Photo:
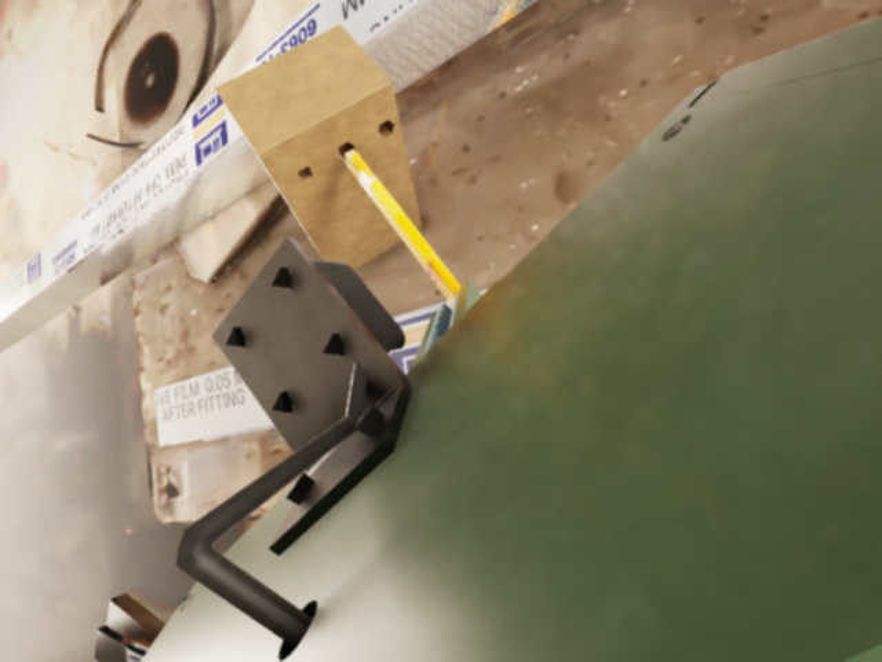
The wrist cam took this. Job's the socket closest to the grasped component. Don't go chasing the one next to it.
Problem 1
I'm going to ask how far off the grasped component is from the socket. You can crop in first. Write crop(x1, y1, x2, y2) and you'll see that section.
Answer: crop(270, 80, 410, 220)
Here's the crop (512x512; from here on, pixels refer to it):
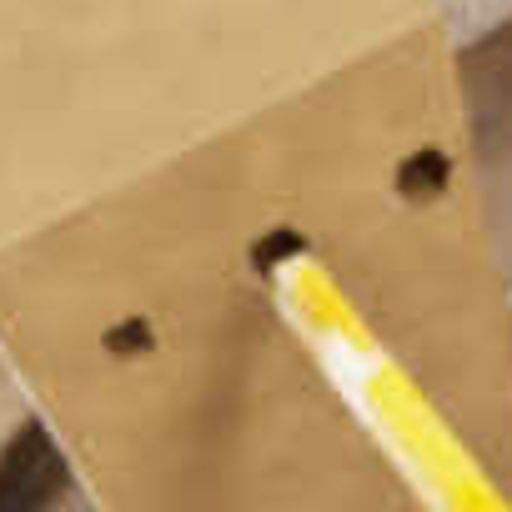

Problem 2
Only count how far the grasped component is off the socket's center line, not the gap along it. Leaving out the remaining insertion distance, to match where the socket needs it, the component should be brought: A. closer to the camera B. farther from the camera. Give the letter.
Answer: B

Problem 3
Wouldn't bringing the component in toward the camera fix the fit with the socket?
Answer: No
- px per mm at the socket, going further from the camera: 5.6
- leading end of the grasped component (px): (293, 279)
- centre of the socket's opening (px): (277, 259)
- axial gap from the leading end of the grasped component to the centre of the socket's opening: 8.7 mm
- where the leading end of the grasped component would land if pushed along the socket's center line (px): (262, 239)
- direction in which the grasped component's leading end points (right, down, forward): [-0.55, -0.76, 0.35]
